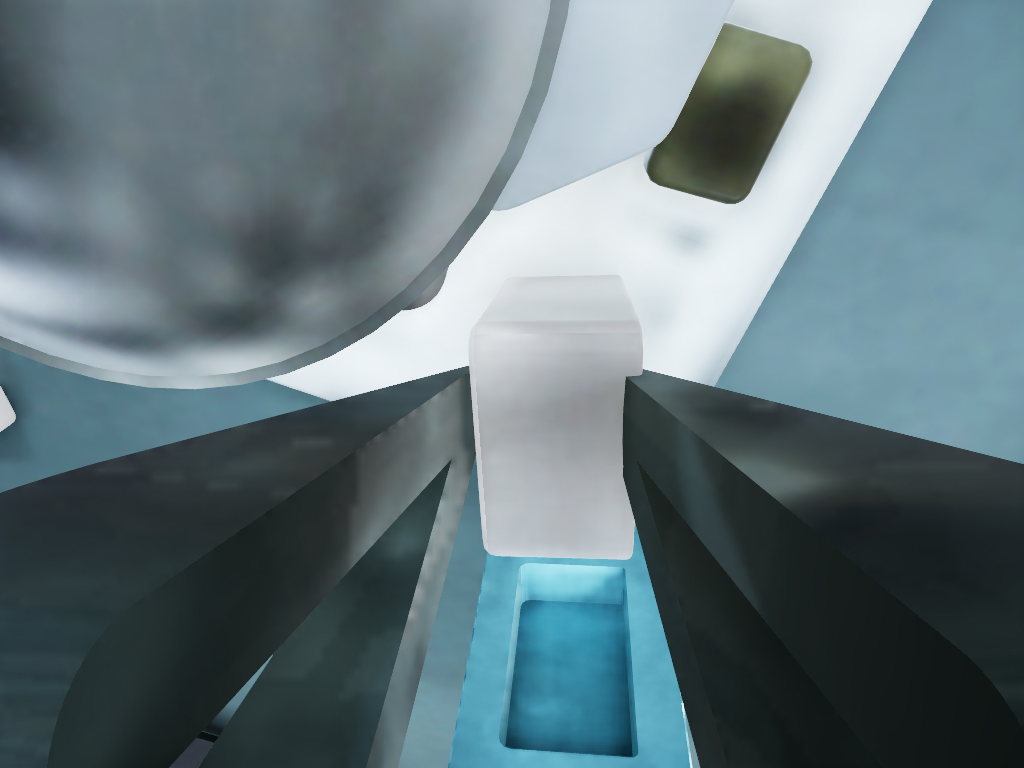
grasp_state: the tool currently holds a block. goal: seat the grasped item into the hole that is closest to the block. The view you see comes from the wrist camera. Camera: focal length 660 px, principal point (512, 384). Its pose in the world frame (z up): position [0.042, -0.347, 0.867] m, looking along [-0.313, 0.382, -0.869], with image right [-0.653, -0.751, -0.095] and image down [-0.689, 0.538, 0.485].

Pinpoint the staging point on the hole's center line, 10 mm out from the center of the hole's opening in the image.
(570, 609)
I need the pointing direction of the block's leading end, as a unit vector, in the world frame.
[-0.78, 0.62, 0.11]
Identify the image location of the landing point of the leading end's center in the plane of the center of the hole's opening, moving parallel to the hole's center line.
(561, 643)
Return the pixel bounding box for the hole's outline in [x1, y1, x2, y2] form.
[497, 562, 638, 757]
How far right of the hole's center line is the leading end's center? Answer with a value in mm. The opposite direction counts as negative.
-1.8
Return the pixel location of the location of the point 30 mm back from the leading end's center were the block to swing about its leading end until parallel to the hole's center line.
(559, 336)
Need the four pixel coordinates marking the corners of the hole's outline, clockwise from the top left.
(519, 562), (625, 567), (638, 757), (497, 747)
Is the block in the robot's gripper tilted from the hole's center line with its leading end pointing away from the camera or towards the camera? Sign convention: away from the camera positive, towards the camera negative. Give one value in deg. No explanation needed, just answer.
-6
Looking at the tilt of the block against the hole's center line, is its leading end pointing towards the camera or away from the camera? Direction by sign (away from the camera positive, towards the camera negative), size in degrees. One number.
-6
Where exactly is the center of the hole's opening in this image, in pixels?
(570, 645)
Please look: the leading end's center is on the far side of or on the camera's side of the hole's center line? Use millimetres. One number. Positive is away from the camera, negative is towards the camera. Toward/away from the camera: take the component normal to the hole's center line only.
+0.4
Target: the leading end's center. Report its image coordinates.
(560, 492)
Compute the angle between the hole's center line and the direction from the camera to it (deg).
39 degrees
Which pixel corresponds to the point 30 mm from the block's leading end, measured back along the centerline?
(558, 329)
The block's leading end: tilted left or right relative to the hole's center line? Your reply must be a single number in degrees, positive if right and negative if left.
0
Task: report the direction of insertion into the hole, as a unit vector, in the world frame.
[-0.78, 0.63, 0.00]
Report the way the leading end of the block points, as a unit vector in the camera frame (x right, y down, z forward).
[0.04, 0.92, 0.39]
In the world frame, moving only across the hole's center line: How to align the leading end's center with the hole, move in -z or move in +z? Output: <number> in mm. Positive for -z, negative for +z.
-0.4
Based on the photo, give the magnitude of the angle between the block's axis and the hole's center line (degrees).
6 degrees
